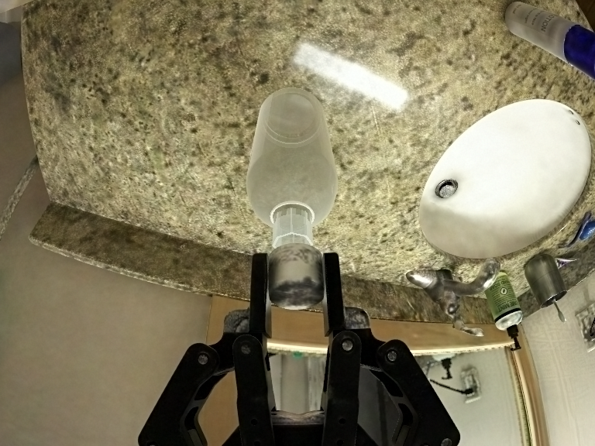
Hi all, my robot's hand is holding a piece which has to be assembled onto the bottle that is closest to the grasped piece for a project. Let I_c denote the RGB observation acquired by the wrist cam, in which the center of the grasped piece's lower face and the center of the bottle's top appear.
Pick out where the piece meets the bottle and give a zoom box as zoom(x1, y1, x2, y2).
zoom(220, 190, 360, 330)
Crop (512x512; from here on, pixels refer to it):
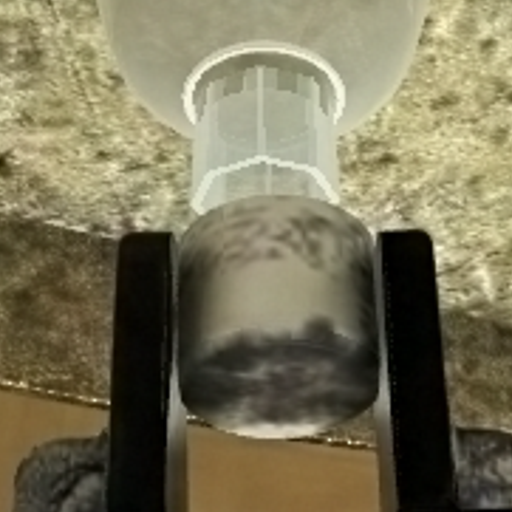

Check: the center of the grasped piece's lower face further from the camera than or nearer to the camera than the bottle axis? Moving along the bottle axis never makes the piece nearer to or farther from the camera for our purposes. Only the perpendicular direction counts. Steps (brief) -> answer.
Leading end at [276, 260], bottle at [264, 203]
Gap along the axis ≈ 14.8 mm
Pushed straight on, it lands at [275, 179]
Its miss has a component of 23.9 px nearer to the camera
Scale that way ≈ 3.98 px/mm
Offset = 23.9 / 3.98 = 6.0 mm
Final answer: Nearer

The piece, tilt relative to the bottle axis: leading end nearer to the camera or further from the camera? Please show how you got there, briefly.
Leading end at [276, 260]
20 mm back along its center line: [278, 380]
If it were straight, that would be at [278, 385]
The difference has a component of 4.9 px nearer to the camera
At about 3.43 px/mm, that's 4.9 / 3.43 = 1.4 mm
Its back end leans asin(1.4 / 20) = 4° that way, so its leading end points further from the camera
Final answer: Further

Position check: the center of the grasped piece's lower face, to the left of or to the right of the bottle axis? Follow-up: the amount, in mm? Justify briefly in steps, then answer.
Leading end at [276, 260], bottle at [264, 203]
Gap along the axis ≈ 14.8 mm
Pushed straight on, it lands at [275, 179]
Its miss has a component of 11.0 px to the right
Scale that way ≈ 6.5 px/mm
Offset = 11.0 / 6.5 = 1.7 mm
Final answer: 1.7 mm right

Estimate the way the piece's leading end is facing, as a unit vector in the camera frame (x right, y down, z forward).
[-0.02, -0.70, 0.72]

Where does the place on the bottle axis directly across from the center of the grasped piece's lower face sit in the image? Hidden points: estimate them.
[265, 283]
